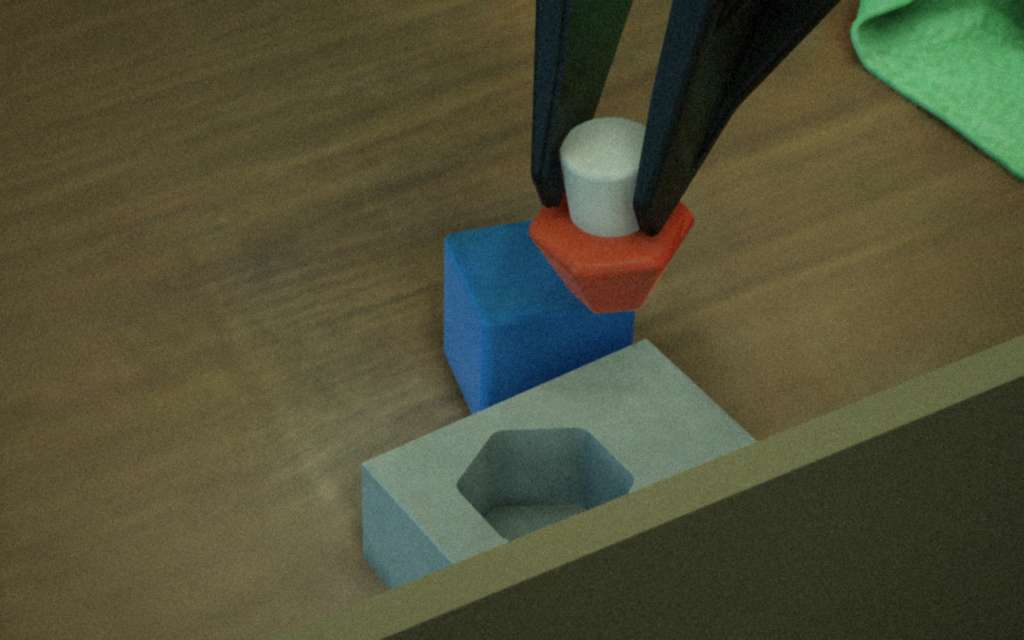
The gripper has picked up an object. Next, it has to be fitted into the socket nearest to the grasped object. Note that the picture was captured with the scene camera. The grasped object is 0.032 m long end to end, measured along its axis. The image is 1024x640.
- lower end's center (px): (613, 287)
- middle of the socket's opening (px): (545, 482)
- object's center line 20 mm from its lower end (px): (610, 200)
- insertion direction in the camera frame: [-0.02, 0.76, 0.65]
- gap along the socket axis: 24.9 mm
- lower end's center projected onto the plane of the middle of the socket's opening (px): (607, 392)

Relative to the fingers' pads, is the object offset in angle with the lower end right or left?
right

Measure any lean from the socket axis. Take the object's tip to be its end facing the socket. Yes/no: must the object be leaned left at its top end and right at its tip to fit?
no

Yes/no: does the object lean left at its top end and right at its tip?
yes

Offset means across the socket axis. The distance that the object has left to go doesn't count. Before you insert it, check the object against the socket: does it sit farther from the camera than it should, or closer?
Farther

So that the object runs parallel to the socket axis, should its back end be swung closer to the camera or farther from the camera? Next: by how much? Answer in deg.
2 degrees farther
